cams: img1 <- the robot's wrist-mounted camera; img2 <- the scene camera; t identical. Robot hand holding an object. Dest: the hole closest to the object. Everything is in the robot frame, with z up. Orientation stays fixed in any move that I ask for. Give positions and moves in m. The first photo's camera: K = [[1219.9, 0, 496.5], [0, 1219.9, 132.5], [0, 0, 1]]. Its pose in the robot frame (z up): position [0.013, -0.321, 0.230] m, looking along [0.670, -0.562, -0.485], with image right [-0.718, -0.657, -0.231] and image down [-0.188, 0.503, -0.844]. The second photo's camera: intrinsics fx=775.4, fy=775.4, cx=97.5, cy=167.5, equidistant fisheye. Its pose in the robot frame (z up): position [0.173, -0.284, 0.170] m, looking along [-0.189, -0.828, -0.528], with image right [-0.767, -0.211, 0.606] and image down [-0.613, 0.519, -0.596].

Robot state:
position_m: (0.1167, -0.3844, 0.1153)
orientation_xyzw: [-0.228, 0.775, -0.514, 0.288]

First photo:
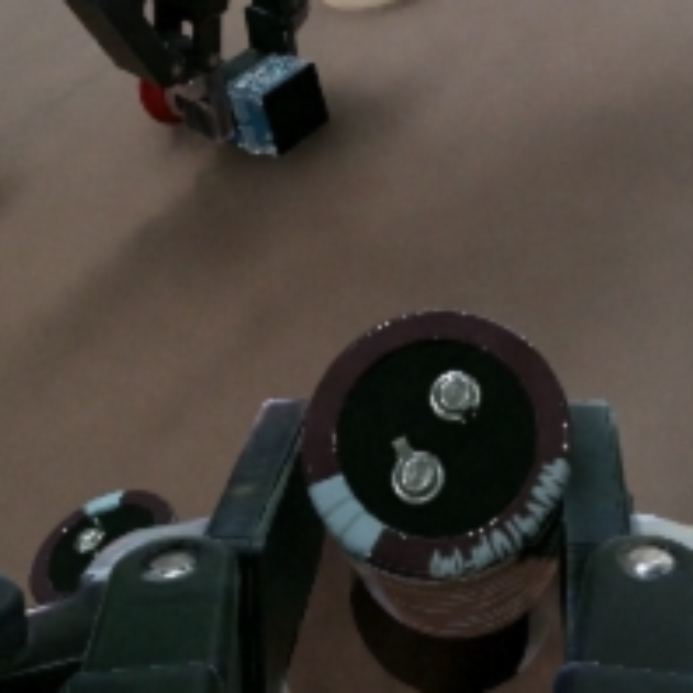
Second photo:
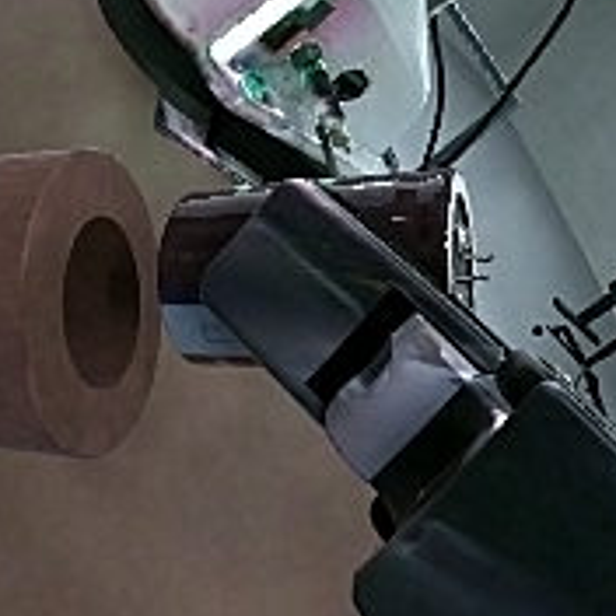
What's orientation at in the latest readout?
[-0.228, 0.775, -0.514, 0.288]
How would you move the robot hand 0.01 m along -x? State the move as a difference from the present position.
(-0.0100, 0.0000, 0.0000)
